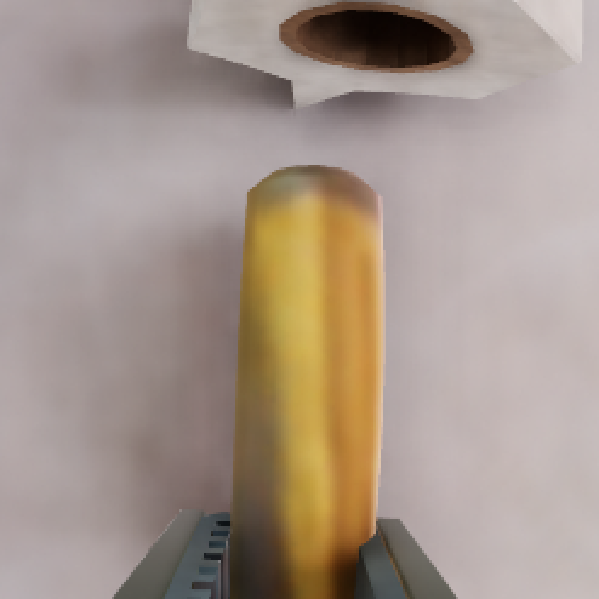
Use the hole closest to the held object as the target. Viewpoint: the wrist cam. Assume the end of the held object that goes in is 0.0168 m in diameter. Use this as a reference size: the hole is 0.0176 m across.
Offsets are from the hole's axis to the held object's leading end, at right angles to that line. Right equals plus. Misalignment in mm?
-5.4 mm
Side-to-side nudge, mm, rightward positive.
5.4 mm
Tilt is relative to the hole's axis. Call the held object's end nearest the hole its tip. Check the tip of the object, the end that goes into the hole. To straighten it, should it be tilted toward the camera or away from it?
Toward the camera
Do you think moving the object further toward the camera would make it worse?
No
